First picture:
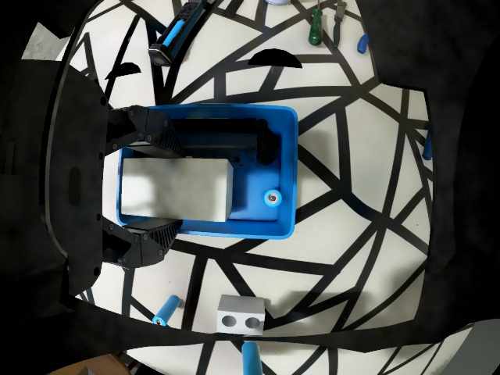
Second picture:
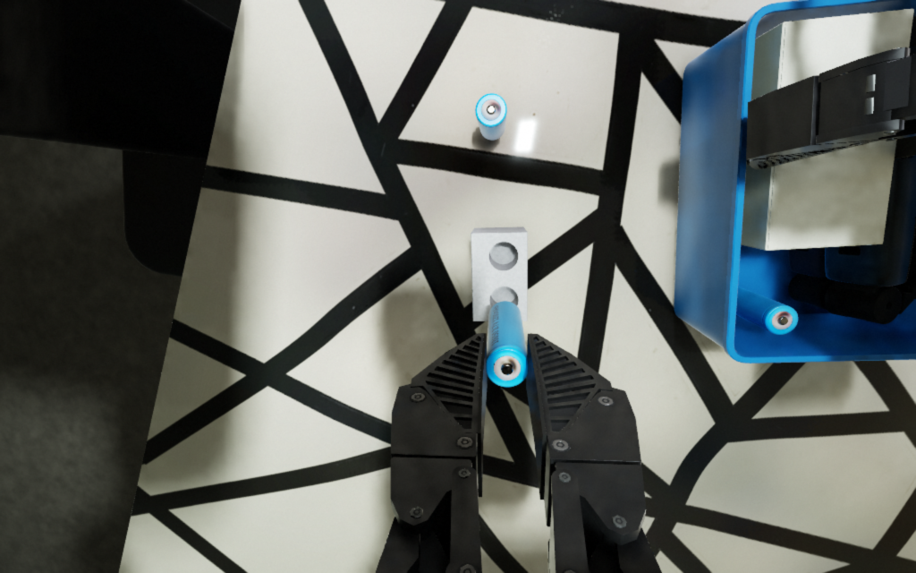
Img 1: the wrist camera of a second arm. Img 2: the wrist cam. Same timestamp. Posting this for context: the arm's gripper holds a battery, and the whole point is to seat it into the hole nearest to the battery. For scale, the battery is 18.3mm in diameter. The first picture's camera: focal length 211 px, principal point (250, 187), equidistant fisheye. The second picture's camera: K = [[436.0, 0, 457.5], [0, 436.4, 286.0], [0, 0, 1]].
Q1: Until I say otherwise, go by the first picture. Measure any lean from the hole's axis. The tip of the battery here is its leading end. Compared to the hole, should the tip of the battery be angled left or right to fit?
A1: Right.

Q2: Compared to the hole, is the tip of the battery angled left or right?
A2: Left.

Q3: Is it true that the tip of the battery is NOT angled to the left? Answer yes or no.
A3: no

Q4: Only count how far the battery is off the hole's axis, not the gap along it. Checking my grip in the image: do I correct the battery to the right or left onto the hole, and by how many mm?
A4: Right, 3 mm

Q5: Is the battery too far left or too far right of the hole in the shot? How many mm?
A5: Left, 3 mm

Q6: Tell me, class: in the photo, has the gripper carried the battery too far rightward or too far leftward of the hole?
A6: It has carried it too far leftward.
